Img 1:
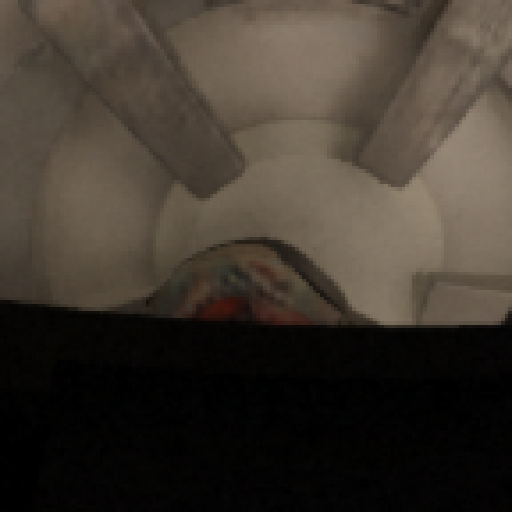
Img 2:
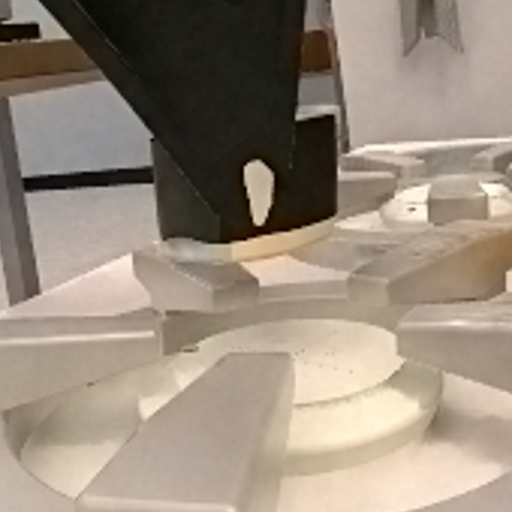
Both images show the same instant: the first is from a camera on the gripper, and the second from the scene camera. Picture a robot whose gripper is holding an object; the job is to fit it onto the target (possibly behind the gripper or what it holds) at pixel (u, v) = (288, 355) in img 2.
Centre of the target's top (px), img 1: (301, 263)
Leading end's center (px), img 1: (254, 323)
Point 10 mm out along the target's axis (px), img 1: (303, 279)
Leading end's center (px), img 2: (246, 245)
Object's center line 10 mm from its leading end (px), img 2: (238, 191)
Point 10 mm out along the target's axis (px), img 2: (284, 301)
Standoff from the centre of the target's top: 19.0 mm
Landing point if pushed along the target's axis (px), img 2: (256, 343)
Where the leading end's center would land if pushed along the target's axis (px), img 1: (254, 289)

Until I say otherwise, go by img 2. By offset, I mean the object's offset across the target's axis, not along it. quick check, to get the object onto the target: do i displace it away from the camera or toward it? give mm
toward the camera, 8.3 mm

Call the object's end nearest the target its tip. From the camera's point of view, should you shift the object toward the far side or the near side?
The near side
